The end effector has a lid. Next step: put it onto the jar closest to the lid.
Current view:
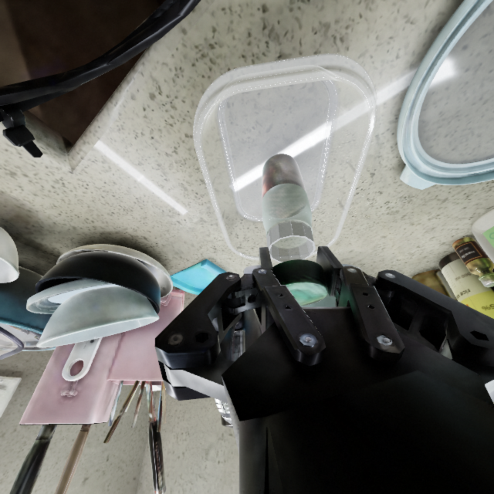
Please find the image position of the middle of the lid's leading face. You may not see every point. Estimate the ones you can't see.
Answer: [295, 274]
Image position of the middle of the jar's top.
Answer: [291, 250]
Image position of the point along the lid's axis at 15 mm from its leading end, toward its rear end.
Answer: [297, 292]
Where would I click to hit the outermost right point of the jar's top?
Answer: [315, 247]
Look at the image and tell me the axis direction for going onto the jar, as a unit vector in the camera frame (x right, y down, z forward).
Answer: [0.00, -0.80, 0.60]
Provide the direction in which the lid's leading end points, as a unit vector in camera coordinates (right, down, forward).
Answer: [0.01, -0.80, 0.60]
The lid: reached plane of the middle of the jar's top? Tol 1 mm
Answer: no
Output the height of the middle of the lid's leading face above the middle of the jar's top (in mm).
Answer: 16 mm
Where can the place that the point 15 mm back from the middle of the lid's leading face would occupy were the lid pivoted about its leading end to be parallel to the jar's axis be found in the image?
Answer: [297, 292]
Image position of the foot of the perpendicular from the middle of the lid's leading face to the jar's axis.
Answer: [294, 268]
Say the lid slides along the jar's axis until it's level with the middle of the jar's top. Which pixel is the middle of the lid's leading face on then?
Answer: [292, 256]
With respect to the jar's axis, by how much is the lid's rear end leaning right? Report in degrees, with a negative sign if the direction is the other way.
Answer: 0
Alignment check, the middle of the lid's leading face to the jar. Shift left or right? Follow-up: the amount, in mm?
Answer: 0 mm
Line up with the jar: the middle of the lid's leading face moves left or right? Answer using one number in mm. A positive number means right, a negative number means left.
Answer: 0
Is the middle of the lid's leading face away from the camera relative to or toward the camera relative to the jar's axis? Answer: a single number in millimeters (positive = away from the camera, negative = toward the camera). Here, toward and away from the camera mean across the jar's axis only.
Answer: 8
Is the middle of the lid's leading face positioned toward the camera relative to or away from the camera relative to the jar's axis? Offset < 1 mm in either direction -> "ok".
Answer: away
